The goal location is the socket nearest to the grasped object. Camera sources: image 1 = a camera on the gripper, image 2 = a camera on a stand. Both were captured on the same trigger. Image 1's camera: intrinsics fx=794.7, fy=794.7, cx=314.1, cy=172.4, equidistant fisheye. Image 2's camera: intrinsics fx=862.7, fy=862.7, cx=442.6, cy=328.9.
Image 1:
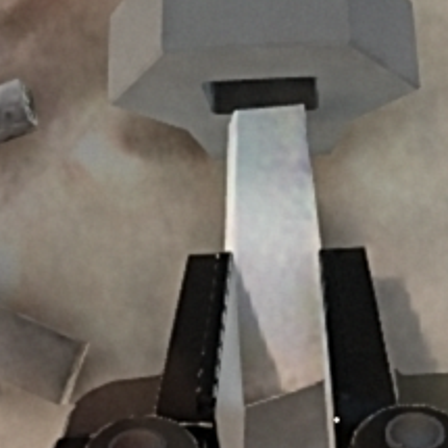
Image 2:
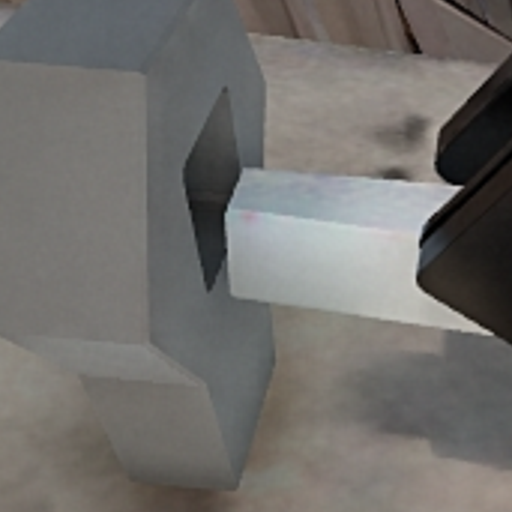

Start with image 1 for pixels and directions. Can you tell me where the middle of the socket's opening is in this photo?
(262, 96)
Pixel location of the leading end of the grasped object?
(265, 113)
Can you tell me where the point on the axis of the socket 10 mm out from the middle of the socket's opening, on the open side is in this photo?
(265, 161)
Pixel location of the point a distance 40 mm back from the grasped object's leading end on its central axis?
(278, 370)
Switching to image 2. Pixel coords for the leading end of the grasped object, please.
(232, 231)
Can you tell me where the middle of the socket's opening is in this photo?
(217, 189)
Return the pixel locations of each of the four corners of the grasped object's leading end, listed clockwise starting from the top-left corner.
(241, 163), (246, 253), (222, 299), (216, 205)
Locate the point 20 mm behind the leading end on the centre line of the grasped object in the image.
(405, 250)
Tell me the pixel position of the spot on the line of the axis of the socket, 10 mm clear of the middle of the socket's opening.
(307, 197)
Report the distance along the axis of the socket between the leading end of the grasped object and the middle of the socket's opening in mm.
0.9 mm
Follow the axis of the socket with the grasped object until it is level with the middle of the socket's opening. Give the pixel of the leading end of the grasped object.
(224, 230)
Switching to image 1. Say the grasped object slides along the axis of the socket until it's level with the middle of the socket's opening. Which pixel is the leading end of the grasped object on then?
(265, 107)
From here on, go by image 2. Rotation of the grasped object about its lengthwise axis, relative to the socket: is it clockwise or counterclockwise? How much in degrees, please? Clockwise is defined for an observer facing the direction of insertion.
clockwise, 10.5°
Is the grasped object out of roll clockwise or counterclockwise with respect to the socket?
clockwise
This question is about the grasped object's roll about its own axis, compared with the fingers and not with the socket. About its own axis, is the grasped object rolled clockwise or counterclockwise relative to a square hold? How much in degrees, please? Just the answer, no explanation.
clockwise, 10.8°
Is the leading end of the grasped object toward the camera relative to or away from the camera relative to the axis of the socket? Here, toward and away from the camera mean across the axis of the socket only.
away
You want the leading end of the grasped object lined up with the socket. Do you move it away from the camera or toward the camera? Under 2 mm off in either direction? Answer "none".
toward
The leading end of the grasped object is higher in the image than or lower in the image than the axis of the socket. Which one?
lower
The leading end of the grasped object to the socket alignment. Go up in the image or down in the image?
up
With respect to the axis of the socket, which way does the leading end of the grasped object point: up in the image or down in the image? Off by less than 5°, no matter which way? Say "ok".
ok
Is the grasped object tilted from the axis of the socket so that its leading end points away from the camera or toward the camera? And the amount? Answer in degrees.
toward, 1.6°
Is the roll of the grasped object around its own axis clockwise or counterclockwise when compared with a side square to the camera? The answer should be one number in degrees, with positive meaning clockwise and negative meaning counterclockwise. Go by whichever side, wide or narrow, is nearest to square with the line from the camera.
-30.0
